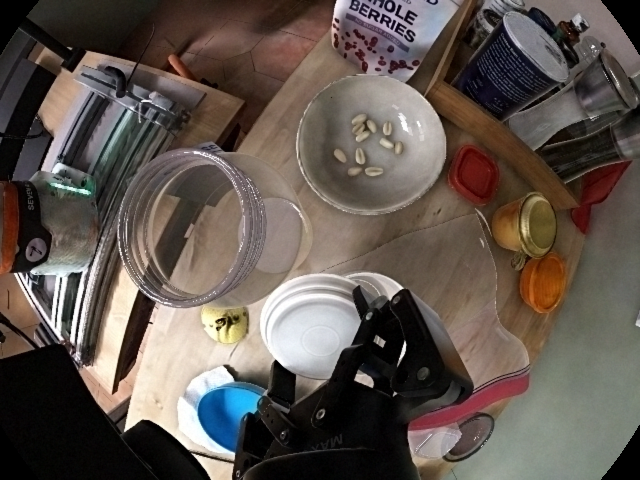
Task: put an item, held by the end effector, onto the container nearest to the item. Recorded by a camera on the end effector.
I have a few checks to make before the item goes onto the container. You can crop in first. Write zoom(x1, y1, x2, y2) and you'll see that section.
zoom(120, 150, 450, 480)
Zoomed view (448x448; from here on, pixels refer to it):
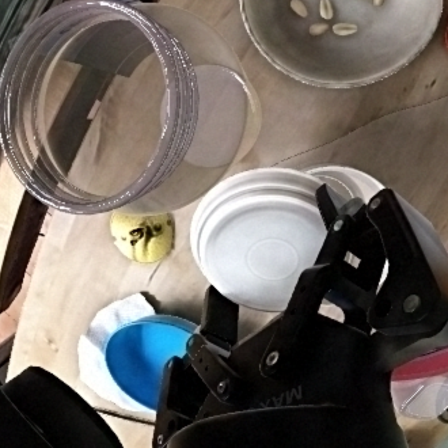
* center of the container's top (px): [332, 241]
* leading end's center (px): [274, 247]
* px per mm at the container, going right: 1.6
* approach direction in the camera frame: [0.02, 0.01, 1.00]
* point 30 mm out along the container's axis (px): [340, 259]
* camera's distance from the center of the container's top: 21.6 cm
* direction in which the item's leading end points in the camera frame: [0.04, -0.21, 0.98]
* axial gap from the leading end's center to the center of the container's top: 12.4 mm
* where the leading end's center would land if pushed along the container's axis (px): [274, 240]
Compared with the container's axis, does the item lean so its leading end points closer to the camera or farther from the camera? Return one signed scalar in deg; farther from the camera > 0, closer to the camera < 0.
-12
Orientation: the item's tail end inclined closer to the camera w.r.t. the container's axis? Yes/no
no
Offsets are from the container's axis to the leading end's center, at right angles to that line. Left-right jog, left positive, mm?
-34.2 mm
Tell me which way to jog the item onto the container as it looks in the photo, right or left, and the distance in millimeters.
Right, 34.2 millimeters
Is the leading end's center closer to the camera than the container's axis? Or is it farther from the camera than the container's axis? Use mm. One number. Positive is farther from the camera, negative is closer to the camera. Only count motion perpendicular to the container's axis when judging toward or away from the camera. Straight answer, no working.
-8.8
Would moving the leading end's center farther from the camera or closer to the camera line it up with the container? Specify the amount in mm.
8.8 mm farther
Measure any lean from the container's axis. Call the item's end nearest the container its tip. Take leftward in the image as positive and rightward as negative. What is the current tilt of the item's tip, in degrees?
-4°
